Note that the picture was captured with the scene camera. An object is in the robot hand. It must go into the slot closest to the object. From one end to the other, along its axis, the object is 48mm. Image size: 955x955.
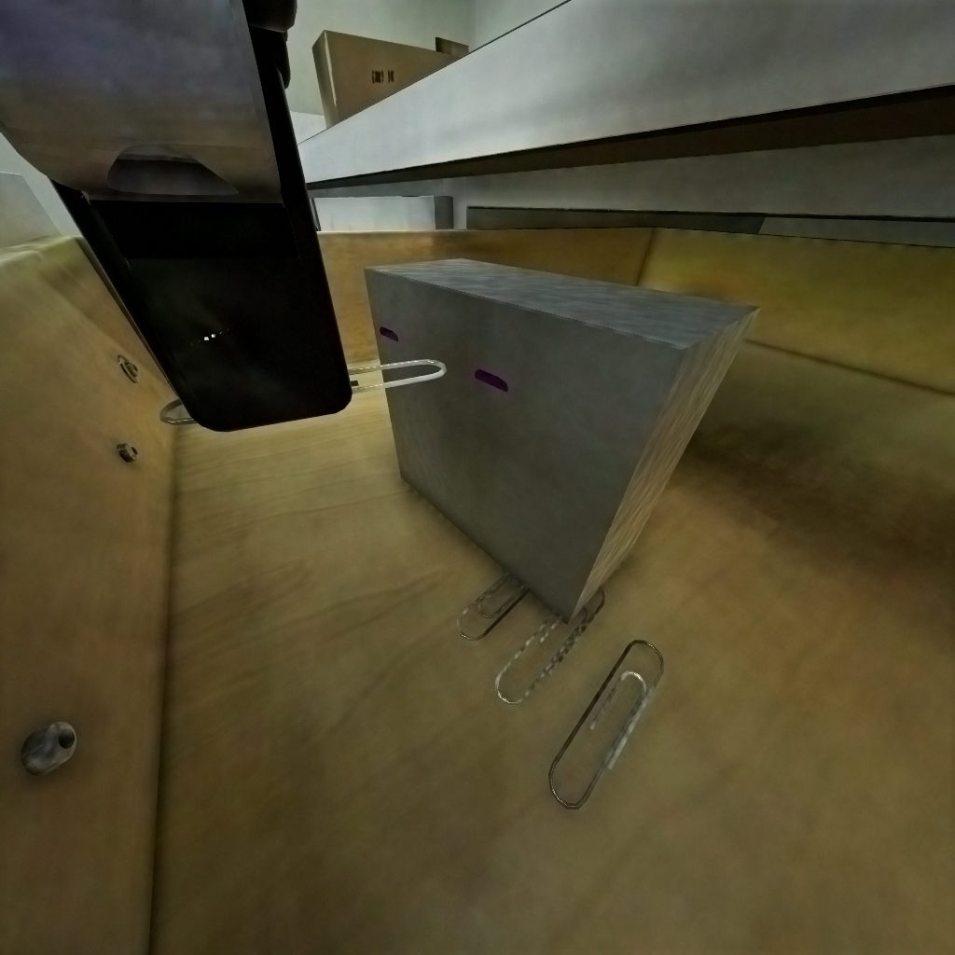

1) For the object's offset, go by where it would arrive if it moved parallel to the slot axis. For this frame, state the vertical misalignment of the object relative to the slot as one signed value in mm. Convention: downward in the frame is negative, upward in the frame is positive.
+5.9 mm
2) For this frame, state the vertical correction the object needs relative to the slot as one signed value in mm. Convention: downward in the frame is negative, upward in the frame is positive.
-5.9 mm
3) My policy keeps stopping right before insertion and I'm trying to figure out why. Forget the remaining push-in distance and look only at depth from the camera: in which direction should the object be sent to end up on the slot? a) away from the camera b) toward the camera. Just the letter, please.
a
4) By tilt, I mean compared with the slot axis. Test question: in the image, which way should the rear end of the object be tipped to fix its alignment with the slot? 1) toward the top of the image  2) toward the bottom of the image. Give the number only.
2
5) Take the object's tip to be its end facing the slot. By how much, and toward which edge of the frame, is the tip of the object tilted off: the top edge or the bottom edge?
8.1° toward the bottom edge
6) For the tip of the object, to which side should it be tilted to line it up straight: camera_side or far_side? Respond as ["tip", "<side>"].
["tip", "far_side"]
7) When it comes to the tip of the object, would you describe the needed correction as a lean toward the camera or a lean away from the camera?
Away
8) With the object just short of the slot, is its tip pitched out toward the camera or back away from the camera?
Out toward the camera
